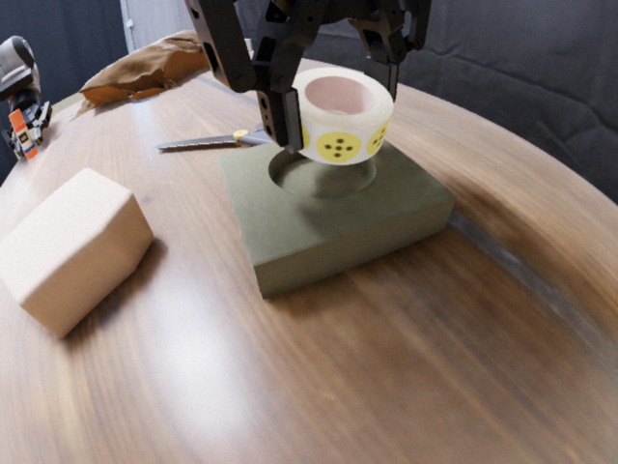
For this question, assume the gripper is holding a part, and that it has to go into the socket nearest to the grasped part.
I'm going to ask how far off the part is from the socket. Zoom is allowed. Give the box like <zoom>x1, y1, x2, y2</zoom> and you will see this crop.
<zoom>180, 30, 430, 280</zoom>
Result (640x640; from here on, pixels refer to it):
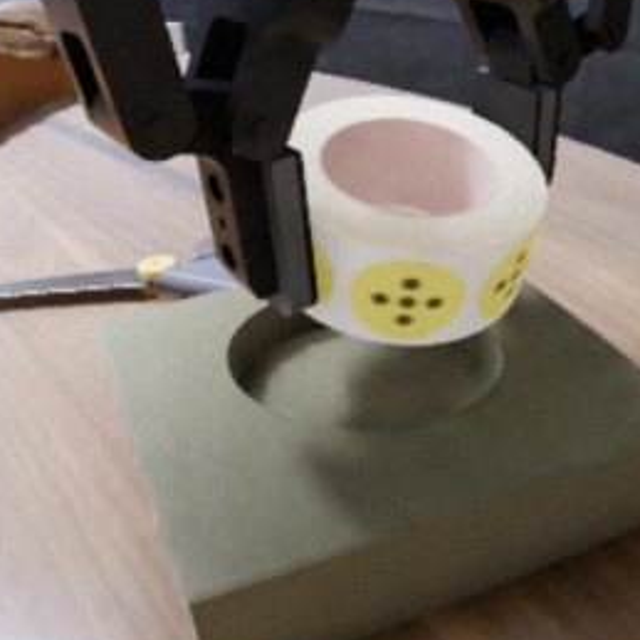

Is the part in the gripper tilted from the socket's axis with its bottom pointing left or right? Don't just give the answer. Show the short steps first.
Bottom at [395, 251]
20 mm back along its center line: [405, 188]
If it were straight, that would be at [397, 176]
The difference has a component of 7.6 px right
At about 4.32 px/mm, that's 7.6 / 4.32 = 1.8 mm
Its tail end leans asin(1.8 / 20) = 5° that way, so its bottom points left
=> left

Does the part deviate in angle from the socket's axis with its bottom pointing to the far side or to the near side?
far side

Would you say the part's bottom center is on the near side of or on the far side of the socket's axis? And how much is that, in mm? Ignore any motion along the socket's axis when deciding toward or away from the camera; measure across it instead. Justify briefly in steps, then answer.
Bottom at [395, 251], socket at [364, 345]
Gap along the axis ≈ 18.0 mm
Pushed straight in, it lands at [393, 313]
Its miss has a component of 31.9 px to the far side
Scale that way ≈ 1.95 px/mm
Offset = 31.9 / 1.95 = 16.4 mm
=> far side, 16.4 mm

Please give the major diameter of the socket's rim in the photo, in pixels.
275 px

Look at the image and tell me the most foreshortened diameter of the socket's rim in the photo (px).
145 px

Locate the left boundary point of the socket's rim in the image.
[228, 344]

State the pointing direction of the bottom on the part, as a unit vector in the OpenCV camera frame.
[-0.05, 0.45, 0.89]

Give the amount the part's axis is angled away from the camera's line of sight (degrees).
49°
